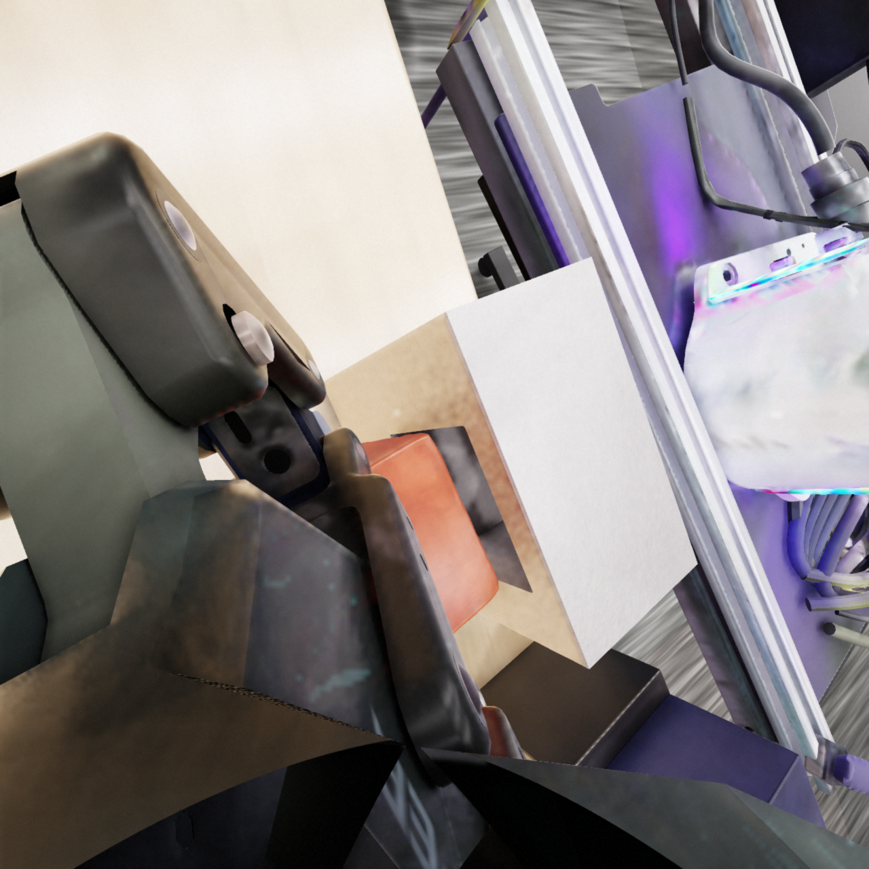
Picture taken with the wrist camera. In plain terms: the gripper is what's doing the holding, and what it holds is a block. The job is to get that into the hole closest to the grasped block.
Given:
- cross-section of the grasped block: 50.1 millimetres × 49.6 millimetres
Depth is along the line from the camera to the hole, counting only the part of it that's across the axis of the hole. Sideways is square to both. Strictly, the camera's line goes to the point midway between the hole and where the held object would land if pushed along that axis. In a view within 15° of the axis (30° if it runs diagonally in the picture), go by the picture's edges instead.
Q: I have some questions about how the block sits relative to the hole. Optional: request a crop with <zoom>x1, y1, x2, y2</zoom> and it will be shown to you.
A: <zoom>270, 340, 640, 710</zoom>
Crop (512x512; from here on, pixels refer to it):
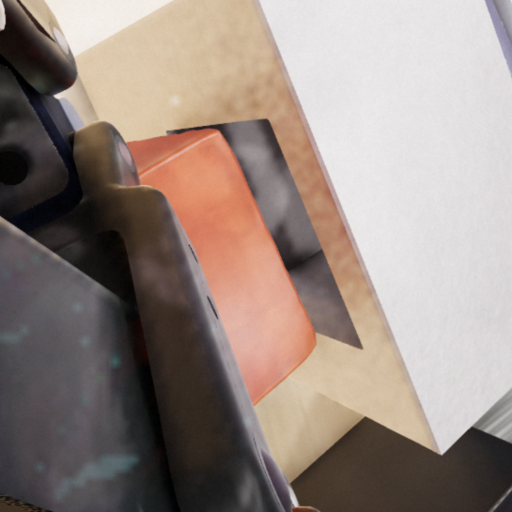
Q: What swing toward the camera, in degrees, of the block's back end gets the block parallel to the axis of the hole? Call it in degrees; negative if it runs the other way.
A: -4
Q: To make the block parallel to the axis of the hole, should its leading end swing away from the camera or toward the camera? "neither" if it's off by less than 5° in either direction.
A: neither
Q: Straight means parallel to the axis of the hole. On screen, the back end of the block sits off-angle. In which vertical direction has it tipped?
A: Down
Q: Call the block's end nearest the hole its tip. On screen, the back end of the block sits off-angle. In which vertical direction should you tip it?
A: Up
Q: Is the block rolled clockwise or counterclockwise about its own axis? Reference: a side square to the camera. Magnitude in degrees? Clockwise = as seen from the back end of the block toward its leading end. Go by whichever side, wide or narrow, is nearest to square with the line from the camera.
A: clockwise, 19°
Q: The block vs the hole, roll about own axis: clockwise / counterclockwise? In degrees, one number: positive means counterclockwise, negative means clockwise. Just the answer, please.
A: 0
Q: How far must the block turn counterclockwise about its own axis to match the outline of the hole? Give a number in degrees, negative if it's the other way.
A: 0
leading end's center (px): [210, 232]
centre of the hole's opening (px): [252, 227]
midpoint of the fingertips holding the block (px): [137, 270]
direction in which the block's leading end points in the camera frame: [0.74, -0.43, 0.51]
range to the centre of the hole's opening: 15.5 cm
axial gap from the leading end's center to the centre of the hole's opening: 9.4 mm
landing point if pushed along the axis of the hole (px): [243, 213]
